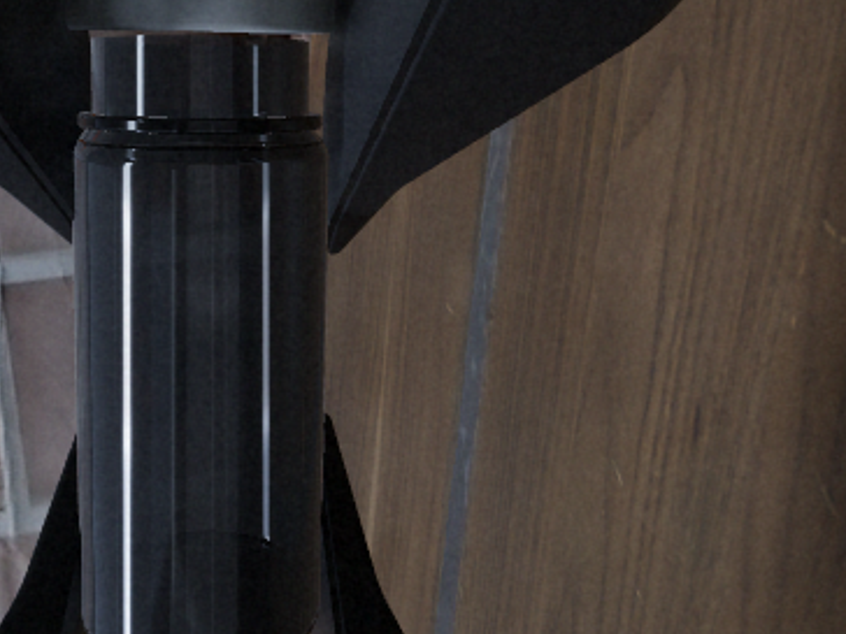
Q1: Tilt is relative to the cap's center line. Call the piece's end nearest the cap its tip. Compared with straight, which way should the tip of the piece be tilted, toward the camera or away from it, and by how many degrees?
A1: Toward the camera, 3°
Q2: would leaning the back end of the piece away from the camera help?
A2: yes
